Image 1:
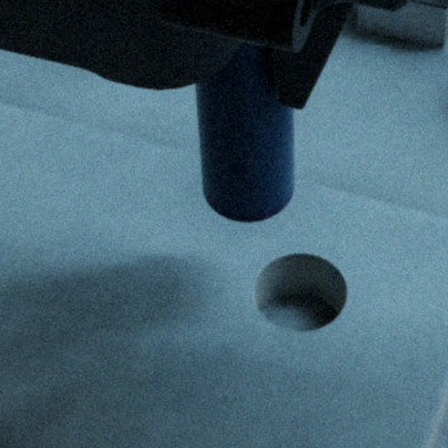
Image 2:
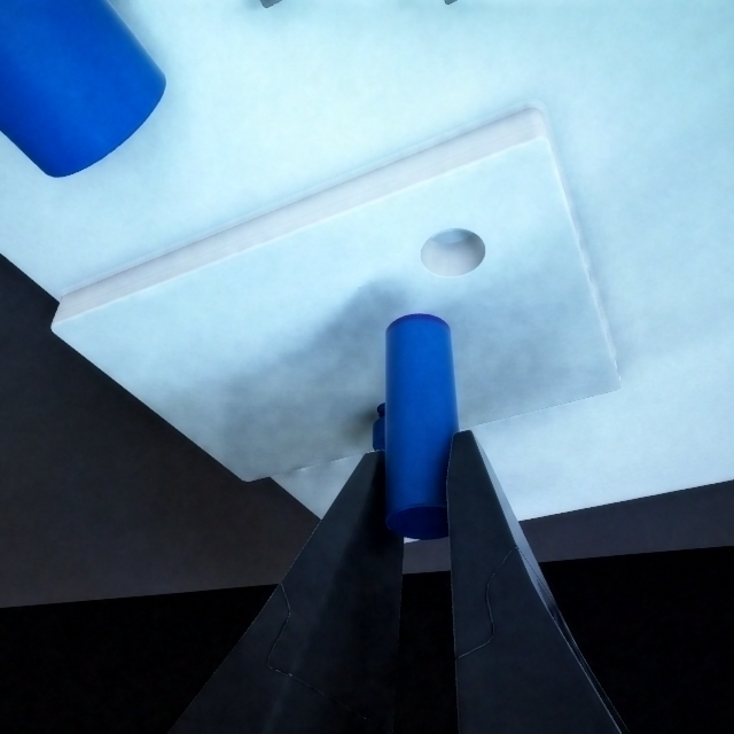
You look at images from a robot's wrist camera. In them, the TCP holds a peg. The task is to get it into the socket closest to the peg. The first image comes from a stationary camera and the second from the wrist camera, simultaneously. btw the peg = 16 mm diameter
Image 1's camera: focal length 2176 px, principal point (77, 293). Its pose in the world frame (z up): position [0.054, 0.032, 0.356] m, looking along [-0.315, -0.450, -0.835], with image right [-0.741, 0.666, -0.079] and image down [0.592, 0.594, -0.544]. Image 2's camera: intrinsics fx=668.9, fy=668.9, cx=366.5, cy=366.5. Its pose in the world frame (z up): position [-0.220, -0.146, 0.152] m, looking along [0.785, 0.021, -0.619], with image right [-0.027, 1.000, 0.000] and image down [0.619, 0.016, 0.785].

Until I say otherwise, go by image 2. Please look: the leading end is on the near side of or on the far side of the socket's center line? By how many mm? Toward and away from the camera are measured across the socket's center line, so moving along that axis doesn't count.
1.0 mm to the far side
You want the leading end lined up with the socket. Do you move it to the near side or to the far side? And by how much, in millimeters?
1.0 mm to the near side
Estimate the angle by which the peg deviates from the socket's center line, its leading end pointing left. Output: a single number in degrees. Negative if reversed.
-1
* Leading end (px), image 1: (248, 186)
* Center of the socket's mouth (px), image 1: (300, 291)
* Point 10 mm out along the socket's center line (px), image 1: (300, 261)
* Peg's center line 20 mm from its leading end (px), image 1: (245, 115)
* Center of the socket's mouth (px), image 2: (452, 254)
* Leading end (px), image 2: (418, 334)
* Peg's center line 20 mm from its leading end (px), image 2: (421, 402)
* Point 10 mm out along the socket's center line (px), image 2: (455, 281)
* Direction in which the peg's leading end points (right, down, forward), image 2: [0.01, -0.79, 0.62]
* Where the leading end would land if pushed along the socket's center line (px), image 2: (413, 261)
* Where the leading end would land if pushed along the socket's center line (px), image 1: (250, 268)
